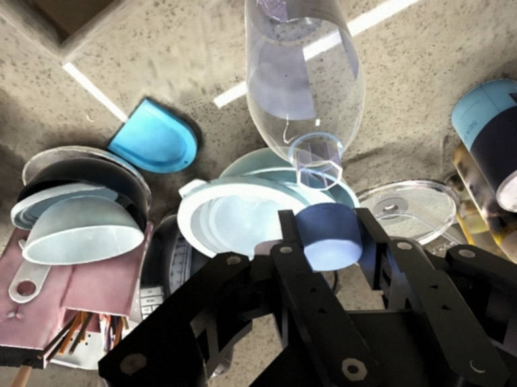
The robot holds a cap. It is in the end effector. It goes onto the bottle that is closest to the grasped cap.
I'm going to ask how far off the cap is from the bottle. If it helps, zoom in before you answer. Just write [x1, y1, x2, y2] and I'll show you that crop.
[250, 110, 430, 290]
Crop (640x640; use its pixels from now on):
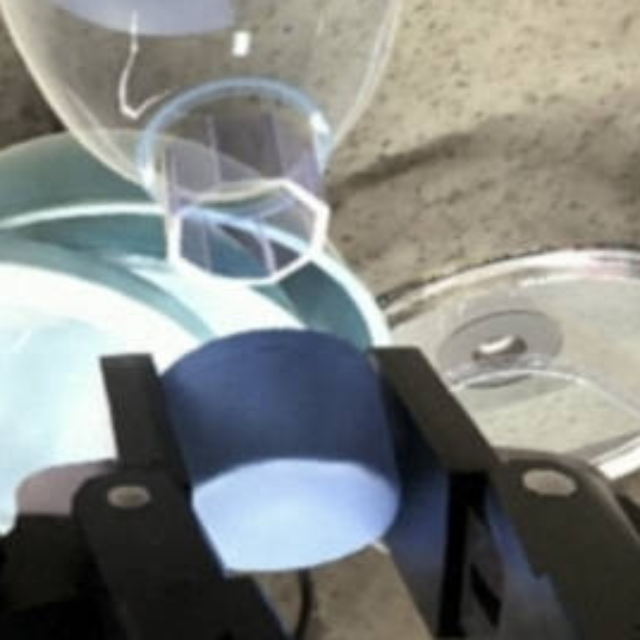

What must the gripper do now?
Shift the cap 1.7 mm right and 1.6 mm away from the camera. Then slide it straight on.

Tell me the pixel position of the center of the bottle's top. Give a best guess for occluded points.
(247,235)

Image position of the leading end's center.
(262,395)

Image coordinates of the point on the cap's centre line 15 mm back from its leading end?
(277,494)

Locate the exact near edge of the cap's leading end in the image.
(250,328)

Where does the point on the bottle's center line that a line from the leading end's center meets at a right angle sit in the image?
(276,400)

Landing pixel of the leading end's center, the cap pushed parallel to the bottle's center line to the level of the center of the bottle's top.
(234,229)
